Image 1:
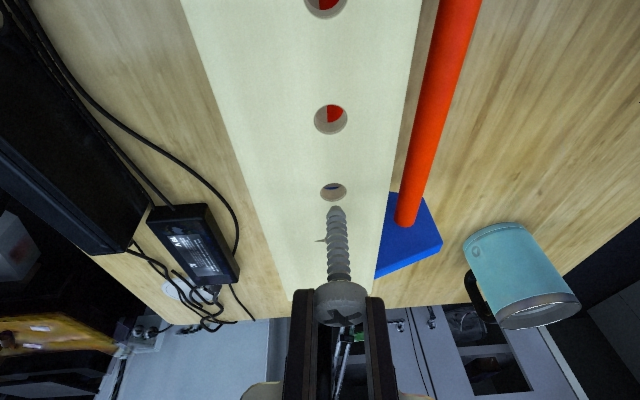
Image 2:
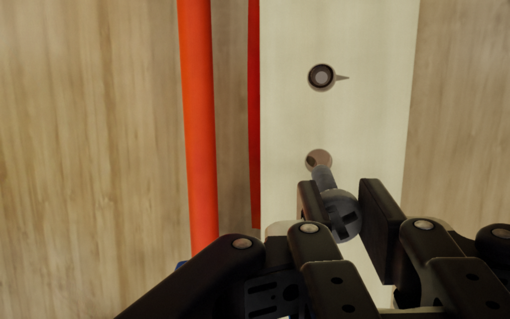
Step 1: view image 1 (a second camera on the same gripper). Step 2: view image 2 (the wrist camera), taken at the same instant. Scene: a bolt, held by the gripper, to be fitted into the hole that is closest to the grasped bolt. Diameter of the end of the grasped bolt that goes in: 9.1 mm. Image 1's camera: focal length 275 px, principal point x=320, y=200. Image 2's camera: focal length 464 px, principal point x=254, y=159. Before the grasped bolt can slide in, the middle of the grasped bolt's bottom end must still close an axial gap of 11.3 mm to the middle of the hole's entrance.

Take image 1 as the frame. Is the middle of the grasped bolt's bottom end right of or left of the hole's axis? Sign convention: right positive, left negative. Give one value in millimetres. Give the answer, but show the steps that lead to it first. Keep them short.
Leading end at x=335, y=209, hole at x=333, y=192
Gap along the axis ≈ 11.3 mm
Pushed straight in, it lands at x=333, y=192
Its miss has a component of 0.1 px right
Scale that way ≈ 2.03 px/mm
Offset = 0.1 / 2.03 = 0.0 mm
=> 0.0
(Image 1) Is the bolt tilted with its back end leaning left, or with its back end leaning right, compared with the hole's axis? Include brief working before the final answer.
Leading end at x=335, y=209
50 mm back along its center line: x=341, y=317
If it were straight, that would be at x=350, y=319
The difference has a component of 9.3 px left
At about 2.95 px/mm, that's 9.3 / 2.95 = 3.2 mm
Its back end leans asin(3.2 / 50) = 4° that way, so its leading end points right
=> Left
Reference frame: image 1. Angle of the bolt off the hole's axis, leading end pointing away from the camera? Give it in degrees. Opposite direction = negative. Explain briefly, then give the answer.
If it were straight, the bolt would be seen about 49° from end-on
It's seen about 47° from end-on
Its back end leans 49 - 47 = 2° towards the camera, so its leading end points away from the camera
=> 2
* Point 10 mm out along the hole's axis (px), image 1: x=335, y=207
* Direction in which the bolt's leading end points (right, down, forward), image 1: [0.00, -0.70, 0.71]
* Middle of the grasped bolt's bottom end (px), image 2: x=320, y=170
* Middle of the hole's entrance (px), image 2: x=318, y=161
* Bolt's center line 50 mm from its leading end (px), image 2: x=337, y=222
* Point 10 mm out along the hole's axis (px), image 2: x=319, y=168
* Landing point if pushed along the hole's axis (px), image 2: x=318, y=162
